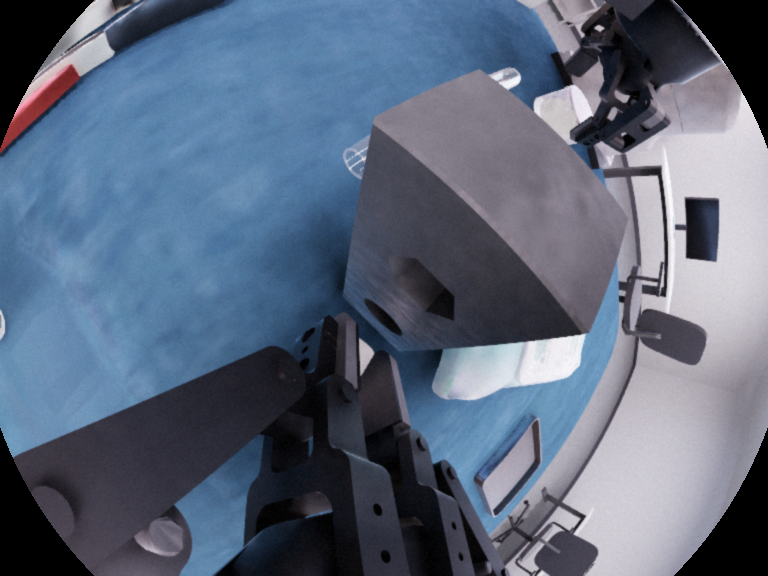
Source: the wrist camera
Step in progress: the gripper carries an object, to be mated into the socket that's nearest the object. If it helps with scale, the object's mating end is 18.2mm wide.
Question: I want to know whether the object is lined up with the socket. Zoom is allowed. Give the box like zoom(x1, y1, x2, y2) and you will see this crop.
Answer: zoom(340, 280, 440, 380)
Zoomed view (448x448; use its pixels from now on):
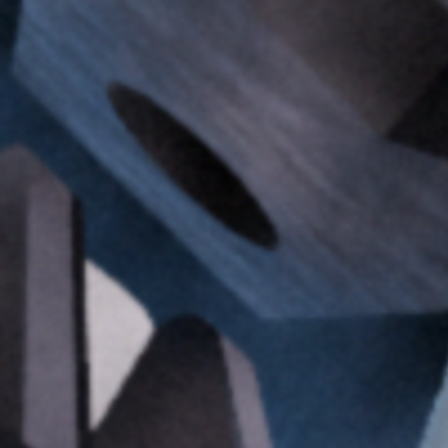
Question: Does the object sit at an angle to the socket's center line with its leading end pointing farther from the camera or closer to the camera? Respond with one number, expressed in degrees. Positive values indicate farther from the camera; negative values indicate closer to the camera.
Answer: +6
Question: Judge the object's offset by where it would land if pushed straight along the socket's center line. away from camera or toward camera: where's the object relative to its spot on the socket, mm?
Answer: away from camera, 4.3 mm
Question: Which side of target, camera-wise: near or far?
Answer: Far.
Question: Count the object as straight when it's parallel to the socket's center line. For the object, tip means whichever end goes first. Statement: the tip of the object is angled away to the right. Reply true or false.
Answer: false
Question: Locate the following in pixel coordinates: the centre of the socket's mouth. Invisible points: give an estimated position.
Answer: (191, 167)
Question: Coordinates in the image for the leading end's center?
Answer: (84, 278)
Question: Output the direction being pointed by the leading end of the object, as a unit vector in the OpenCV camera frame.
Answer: [0.56, -0.73, 0.39]
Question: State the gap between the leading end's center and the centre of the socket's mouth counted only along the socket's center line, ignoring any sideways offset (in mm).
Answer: 13.4
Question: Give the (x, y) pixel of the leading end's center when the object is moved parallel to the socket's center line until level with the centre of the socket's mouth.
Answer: (185, 175)
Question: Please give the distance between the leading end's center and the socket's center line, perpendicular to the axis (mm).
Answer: 4.3
